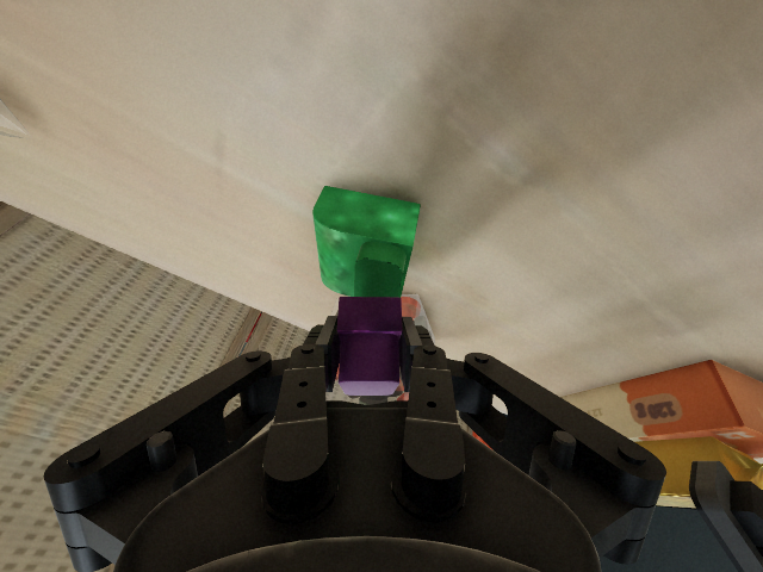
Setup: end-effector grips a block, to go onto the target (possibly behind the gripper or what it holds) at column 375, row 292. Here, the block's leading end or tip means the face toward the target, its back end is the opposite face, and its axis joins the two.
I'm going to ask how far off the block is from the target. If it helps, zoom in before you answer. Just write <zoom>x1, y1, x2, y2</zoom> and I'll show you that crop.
<zoom>270, 190, 490, 410</zoom>
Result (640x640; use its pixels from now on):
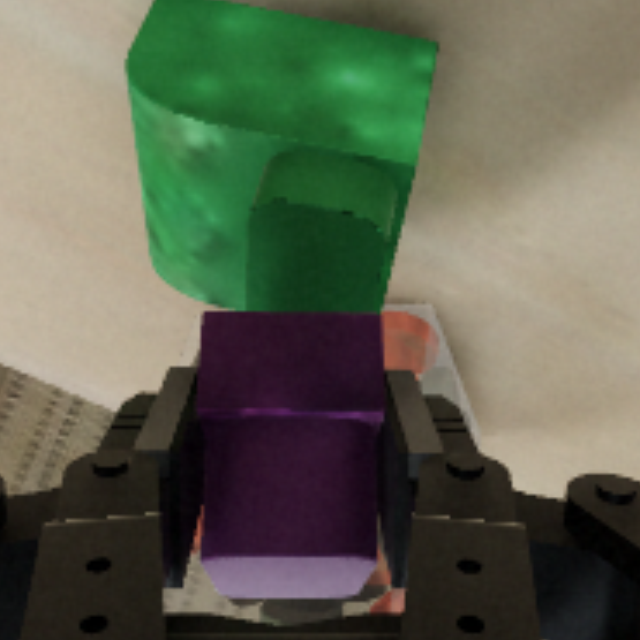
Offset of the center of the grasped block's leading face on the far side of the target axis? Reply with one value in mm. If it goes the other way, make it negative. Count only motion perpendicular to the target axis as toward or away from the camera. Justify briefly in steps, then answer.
Leading end at (291, 375), target at (308, 298)
Gap along the axis ≈ 17.4 mm
Pushed straight on, it lands at (309, 305)
Its miss has a component of 7.1 px farther from the camera
Scale that way ≈ 2.72 px/mm
Offset = 7.1 / 2.72 = 2.6 mm
Answer: 2.6
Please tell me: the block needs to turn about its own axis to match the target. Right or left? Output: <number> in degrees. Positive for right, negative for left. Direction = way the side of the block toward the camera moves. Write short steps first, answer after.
Across its leading end, its midline runs from (215, 374) to (367, 375)
Matched to the target, that would run from (215, 373) to (367, 376)
So it's rolled about 1° left
Answer: 1
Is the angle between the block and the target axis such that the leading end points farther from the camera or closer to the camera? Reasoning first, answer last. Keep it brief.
If it were straight, the block would be seen about 60° from end-on
It's seen about 70° from end-on
Its back end leans 70 - 60 = 10° farther from the camera, so its leading end points closer to the camera
Answer: Closer
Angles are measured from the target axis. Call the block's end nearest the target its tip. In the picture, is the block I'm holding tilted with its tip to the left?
Yes
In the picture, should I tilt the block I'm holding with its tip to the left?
No
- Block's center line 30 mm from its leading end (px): (289, 528)
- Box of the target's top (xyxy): [244, 202, 385, 374]
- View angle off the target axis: 55°
